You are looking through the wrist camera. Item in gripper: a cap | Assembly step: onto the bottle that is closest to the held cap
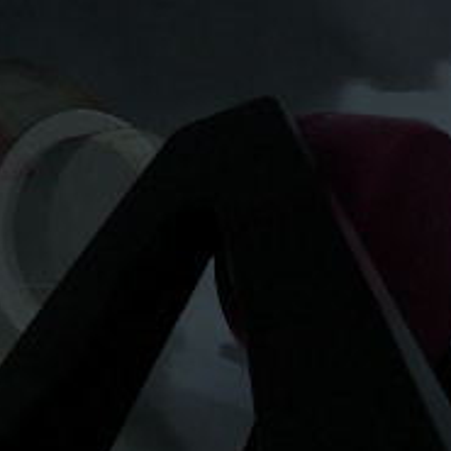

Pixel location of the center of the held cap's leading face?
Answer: (305, 240)

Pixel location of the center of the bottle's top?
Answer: (137, 231)

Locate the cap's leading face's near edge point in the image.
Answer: (211, 244)

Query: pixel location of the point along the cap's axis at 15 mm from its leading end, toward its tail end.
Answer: (413, 261)

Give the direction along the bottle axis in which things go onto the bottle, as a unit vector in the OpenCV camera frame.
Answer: [-0.81, 0.10, 0.57]

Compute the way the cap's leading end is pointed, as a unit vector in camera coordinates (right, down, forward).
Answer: [-0.79, -0.08, 0.61]

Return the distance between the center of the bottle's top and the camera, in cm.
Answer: 8.9 cm

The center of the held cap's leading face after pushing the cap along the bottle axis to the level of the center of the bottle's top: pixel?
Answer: (214, 243)

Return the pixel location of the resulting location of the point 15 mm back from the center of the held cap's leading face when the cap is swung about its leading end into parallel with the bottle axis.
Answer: (416, 235)

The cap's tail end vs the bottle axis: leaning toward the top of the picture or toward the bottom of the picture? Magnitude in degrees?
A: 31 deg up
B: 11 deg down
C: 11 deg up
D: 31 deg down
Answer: B

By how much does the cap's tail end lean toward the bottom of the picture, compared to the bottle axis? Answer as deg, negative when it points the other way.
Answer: 11

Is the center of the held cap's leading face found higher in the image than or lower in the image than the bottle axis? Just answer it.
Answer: Lower

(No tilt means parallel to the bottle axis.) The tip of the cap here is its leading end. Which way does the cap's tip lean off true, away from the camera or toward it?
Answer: Away

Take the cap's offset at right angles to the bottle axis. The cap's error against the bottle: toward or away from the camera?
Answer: Away

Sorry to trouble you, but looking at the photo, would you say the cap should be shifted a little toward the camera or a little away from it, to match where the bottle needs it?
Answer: toward
